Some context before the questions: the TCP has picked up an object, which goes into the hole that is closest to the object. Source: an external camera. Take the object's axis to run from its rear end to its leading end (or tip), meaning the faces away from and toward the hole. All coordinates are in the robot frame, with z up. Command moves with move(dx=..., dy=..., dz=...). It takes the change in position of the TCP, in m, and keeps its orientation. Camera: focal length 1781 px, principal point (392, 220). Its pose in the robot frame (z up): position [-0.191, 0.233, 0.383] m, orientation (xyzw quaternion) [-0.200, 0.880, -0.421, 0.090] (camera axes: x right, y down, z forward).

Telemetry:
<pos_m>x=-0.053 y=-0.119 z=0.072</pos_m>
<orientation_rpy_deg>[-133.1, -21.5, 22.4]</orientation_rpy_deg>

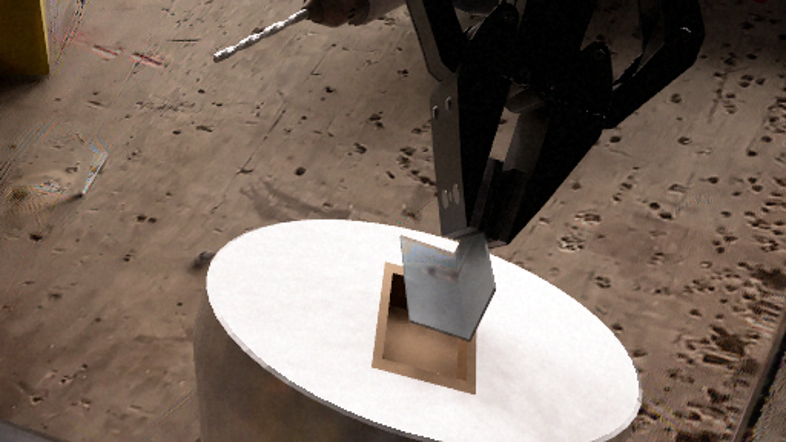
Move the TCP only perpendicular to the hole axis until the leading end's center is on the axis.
move(dx=-0.002, dy=0.000, dz=0.000)

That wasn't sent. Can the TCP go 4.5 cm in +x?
move(dx=0.045, dy=0.000, dz=0.000)
